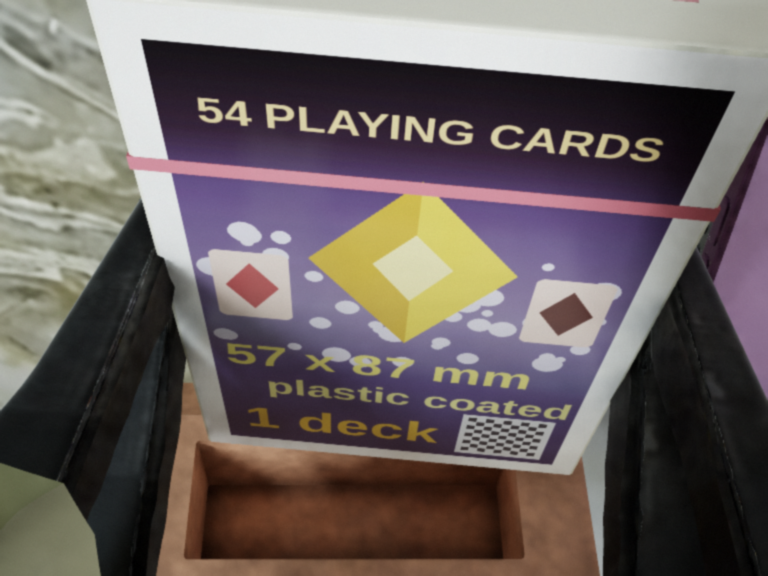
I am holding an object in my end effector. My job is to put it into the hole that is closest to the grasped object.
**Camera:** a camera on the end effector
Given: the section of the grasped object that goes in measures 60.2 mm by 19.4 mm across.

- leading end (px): (394, 406)
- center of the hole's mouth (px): (355, 497)
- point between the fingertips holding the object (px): (412, 238)
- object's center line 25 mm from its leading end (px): (402, 331)
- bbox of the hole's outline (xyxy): [183, 440, 525, 559]
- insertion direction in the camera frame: [-0.05, 0.58, 0.82]
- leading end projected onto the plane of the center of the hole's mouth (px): (384, 487)
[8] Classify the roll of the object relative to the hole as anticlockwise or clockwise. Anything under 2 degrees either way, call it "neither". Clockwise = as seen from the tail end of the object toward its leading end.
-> clockwise
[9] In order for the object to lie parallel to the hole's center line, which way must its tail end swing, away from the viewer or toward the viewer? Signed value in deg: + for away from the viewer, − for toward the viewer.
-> 1
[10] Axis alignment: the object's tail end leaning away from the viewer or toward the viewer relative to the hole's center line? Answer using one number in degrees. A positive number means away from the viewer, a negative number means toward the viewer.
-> -1
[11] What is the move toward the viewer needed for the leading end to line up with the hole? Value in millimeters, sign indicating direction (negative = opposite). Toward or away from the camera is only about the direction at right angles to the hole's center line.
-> 3
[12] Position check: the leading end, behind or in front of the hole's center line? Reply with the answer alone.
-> behind
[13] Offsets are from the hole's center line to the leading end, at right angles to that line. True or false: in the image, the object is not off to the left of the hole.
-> True
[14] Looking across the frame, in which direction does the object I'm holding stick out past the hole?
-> To the right.
